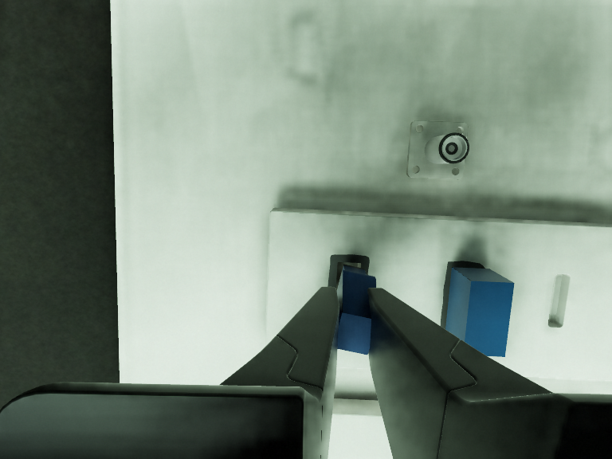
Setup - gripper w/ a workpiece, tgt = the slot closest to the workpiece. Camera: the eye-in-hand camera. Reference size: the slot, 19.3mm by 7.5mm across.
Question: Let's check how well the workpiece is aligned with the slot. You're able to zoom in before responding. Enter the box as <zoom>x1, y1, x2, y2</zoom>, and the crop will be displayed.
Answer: <zoom>300, 250, 410, 360</zoom>
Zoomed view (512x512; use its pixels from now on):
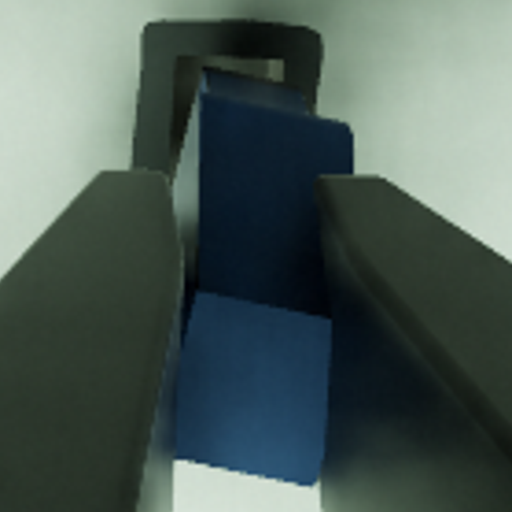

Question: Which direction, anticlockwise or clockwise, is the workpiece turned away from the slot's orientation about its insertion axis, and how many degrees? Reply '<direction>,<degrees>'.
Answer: clockwise,9

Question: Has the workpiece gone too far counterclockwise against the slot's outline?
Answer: No

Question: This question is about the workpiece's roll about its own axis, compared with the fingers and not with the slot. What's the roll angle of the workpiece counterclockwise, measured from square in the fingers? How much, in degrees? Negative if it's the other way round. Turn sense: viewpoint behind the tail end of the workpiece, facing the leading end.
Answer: -12

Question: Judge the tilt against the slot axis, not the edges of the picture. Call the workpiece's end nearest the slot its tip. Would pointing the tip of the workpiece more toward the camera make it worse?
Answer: Yes

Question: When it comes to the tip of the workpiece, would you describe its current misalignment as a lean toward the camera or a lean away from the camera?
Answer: Toward

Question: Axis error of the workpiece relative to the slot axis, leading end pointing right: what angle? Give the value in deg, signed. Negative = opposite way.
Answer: 2

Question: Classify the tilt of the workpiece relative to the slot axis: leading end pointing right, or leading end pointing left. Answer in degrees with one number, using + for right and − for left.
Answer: 2

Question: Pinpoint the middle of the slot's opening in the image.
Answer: (221, 197)

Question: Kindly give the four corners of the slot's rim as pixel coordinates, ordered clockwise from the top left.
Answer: (174, 53), (287, 58), (266, 337), (156, 332)

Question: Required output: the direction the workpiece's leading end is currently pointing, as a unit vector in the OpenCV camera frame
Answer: [0.02, -0.23, 0.97]

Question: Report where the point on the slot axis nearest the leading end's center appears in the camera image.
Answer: (222, 202)

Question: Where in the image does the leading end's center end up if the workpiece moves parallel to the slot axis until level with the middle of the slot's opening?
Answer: (217, 197)
